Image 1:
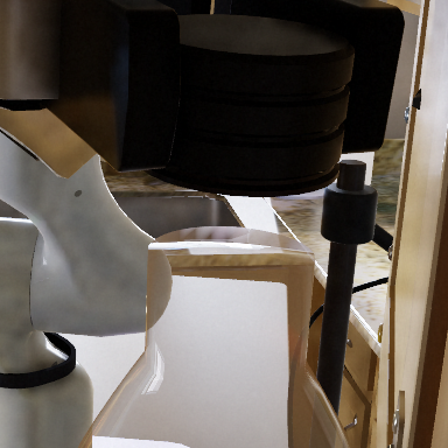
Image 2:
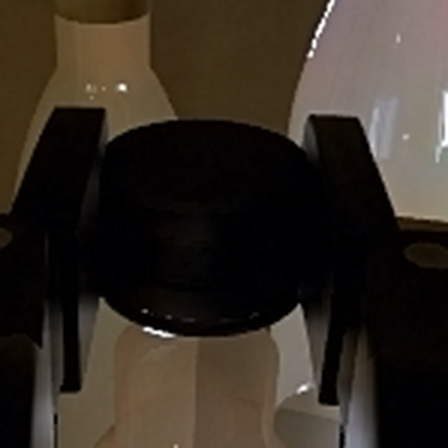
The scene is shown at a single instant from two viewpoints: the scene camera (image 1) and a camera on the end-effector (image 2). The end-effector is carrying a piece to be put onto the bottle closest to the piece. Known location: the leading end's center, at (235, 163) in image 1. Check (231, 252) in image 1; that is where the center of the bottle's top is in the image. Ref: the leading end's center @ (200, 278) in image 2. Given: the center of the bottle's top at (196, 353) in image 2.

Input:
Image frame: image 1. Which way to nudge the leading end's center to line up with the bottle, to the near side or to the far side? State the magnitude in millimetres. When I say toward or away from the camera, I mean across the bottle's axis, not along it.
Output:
far side, 0.1 mm
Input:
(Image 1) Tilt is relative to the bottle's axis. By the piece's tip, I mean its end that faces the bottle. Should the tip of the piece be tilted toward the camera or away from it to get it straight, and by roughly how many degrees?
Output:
Toward the camera, 3°
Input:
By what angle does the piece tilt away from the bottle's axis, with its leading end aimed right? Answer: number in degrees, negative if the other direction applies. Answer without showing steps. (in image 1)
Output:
-2
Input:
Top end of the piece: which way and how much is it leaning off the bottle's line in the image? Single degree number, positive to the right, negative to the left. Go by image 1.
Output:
2°
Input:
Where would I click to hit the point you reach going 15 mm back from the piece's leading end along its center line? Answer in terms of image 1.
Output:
(245, 60)
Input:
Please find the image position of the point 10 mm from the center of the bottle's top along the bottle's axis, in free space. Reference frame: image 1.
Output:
(235, 188)
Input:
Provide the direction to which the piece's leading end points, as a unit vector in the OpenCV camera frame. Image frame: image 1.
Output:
[-0.07, 0.92, 0.39]
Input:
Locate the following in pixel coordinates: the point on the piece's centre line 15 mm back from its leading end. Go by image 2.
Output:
(204, 183)
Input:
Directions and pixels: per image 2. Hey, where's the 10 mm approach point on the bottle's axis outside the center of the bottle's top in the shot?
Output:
(198, 299)
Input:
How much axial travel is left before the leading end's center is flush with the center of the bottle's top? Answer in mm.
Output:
13.8 mm
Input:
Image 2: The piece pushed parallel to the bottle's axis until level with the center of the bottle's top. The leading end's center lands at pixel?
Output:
(197, 353)
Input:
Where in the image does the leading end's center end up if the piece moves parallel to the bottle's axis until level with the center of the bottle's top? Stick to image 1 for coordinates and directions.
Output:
(230, 252)
